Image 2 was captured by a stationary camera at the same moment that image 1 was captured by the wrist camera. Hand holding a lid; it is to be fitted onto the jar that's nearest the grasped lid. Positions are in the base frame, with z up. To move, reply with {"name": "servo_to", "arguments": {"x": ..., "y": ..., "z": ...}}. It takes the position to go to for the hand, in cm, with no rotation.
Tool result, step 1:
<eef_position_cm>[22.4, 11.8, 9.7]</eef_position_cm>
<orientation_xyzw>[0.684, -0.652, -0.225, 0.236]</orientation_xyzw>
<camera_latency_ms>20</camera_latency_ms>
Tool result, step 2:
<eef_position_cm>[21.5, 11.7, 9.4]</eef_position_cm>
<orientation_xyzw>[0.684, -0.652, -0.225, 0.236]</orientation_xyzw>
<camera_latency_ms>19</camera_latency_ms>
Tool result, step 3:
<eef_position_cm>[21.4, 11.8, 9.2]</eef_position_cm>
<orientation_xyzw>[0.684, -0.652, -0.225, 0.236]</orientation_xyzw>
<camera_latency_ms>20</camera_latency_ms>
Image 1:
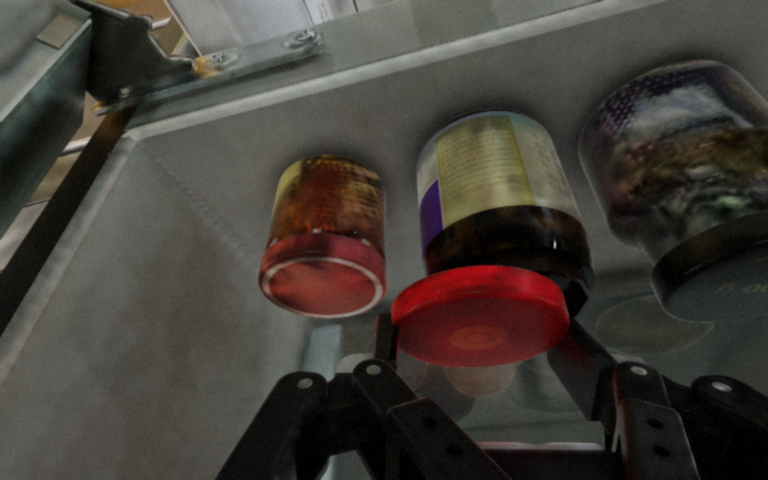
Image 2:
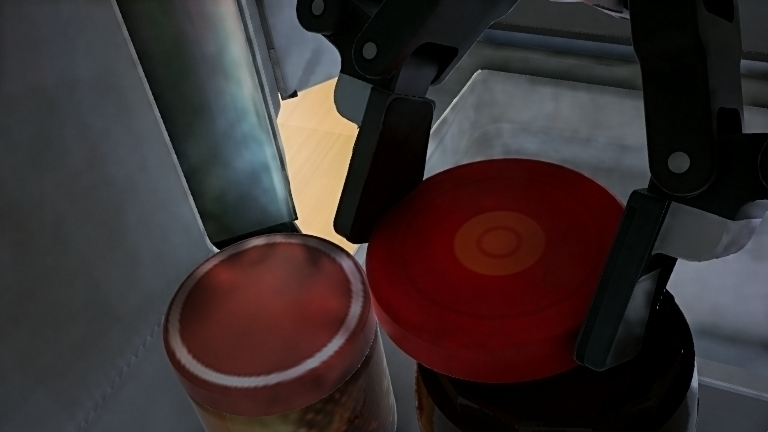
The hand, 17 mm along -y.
{"name": "servo_to", "arguments": {"x": 21.4, "y": 10.1, "z": 9.2}}

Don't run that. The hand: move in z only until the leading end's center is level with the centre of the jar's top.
{"name": "servo_to", "arguments": {"x": 21.4, "y": 11.8, "z": 8.9}}

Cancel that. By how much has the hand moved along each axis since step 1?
[-1.0, 0.0, -0.5]
